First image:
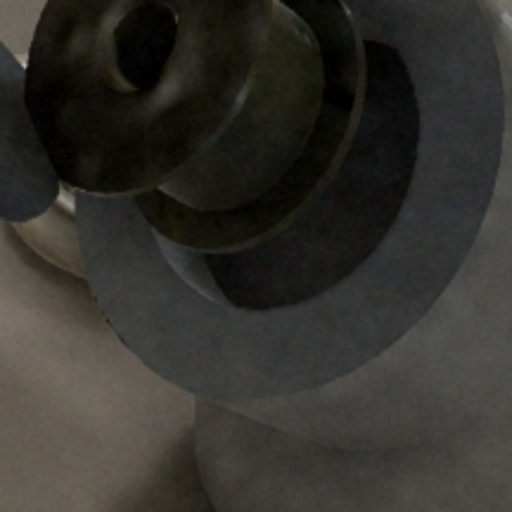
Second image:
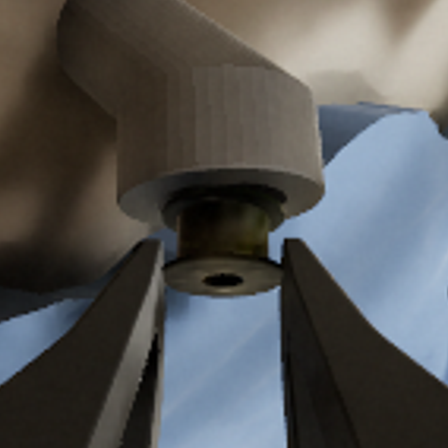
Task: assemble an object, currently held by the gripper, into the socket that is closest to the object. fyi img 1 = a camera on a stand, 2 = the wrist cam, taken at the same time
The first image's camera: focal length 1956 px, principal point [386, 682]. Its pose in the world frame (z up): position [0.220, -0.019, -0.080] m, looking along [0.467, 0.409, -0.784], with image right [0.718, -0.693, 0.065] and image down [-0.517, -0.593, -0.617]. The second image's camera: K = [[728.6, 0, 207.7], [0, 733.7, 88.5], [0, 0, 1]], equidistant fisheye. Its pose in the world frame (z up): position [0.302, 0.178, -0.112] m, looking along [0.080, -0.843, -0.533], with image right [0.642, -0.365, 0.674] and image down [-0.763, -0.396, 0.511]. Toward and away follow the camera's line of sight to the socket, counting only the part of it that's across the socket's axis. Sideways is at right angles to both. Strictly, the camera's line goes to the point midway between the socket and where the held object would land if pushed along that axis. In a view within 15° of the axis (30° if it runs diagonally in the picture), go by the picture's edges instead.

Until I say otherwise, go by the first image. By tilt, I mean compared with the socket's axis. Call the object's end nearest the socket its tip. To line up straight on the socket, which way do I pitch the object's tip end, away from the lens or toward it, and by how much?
Away from the lens, 8.0°
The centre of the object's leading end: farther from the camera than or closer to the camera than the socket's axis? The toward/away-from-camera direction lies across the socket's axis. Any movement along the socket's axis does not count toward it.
Farther
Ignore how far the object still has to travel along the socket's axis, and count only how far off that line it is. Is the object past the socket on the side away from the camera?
Yes
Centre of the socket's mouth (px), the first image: [277, 154]
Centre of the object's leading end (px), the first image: [245, 113]
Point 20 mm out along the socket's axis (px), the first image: [116, 48]
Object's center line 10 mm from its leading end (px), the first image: [153, 52]
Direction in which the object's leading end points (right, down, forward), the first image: [0.54, 0.16, 0.82]
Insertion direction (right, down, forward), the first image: [0.45, 0.09, 0.89]
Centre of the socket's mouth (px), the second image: [221, 203]
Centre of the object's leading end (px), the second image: [223, 213]
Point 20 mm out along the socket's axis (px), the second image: [227, 320]
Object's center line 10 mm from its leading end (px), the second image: [223, 270]
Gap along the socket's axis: 3 mm
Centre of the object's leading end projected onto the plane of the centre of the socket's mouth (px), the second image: [222, 198]
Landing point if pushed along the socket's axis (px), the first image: [263, 126]
